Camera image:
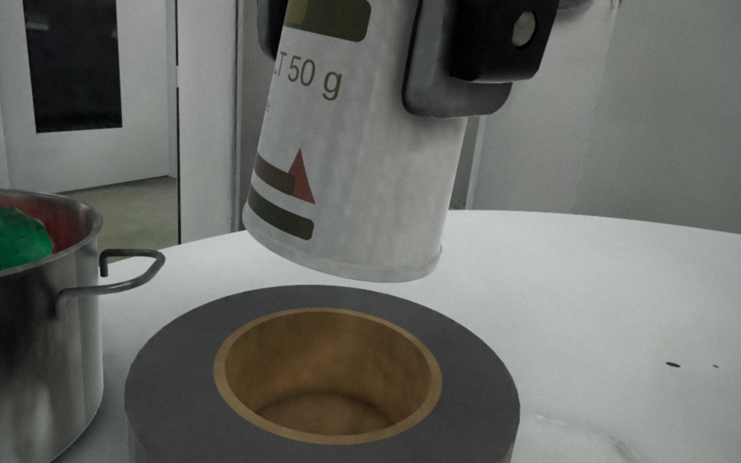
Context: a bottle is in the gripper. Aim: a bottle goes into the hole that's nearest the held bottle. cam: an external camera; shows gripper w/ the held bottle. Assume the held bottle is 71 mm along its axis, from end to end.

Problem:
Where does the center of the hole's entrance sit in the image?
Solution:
[329, 361]
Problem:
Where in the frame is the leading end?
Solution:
[341, 234]
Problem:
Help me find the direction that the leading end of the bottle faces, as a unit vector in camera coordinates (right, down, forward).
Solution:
[-0.24, 0.92, 0.32]
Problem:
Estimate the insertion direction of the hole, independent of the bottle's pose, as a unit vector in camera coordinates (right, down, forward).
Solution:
[-0.10, 0.94, 0.32]
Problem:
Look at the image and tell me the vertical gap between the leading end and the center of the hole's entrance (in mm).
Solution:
31.9 mm
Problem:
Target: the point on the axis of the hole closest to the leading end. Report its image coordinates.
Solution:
[340, 235]
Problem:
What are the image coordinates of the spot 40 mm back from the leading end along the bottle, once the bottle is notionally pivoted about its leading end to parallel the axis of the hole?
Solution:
[358, 42]
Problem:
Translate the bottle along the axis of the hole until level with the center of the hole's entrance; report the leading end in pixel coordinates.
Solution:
[331, 359]
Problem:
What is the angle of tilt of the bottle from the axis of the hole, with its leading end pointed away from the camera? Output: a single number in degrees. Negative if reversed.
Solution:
1.0
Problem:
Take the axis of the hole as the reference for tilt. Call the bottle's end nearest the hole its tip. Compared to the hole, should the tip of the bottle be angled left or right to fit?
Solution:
Right.
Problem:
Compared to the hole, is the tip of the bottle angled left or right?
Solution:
Left.
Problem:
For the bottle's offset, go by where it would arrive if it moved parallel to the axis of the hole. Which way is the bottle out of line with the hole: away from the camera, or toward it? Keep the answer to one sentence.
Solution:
It is out of line away from the camera.
